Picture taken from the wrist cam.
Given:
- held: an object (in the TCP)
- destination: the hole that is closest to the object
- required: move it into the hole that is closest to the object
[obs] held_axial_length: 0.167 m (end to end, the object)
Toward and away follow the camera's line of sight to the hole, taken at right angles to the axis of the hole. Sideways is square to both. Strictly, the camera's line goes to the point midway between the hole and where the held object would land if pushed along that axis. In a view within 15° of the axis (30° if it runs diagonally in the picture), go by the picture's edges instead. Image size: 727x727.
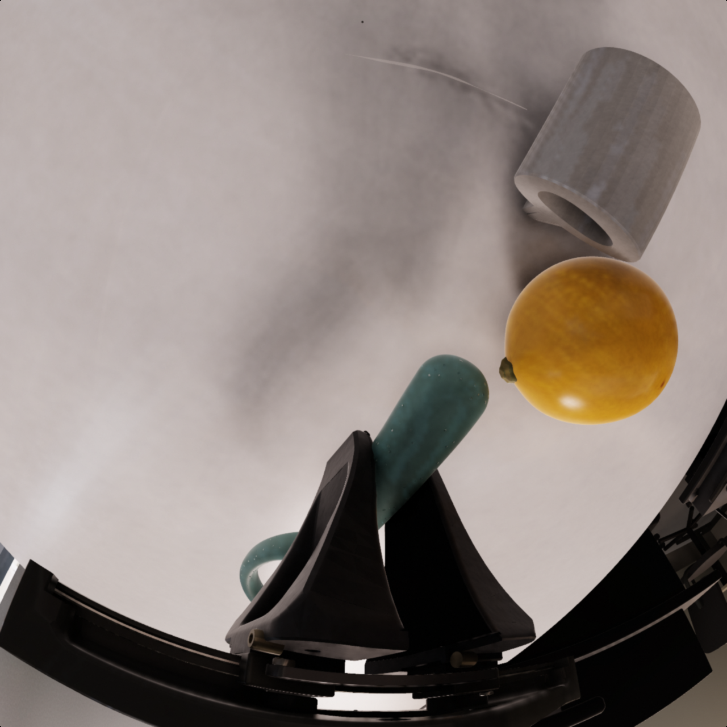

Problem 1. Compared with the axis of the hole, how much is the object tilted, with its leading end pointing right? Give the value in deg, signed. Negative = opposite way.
1
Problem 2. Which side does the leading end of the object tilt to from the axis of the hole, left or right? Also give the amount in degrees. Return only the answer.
1° right
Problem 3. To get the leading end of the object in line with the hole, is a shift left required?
no
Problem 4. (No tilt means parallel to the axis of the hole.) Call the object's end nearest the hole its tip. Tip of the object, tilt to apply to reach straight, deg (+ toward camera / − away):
5°
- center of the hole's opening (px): (576, 219)
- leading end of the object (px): (471, 363)
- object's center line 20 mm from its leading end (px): (432, 415)
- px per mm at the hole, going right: 3.7
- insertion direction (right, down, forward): [0.46, -0.79, -0.40]
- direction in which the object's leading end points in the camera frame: [0.51, -0.79, -0.33]
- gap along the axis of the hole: 51.5 mm
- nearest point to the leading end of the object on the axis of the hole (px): (479, 370)
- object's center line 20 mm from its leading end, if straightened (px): (435, 414)
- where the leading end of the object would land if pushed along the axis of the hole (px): (566, 213)
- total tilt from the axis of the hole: 5°
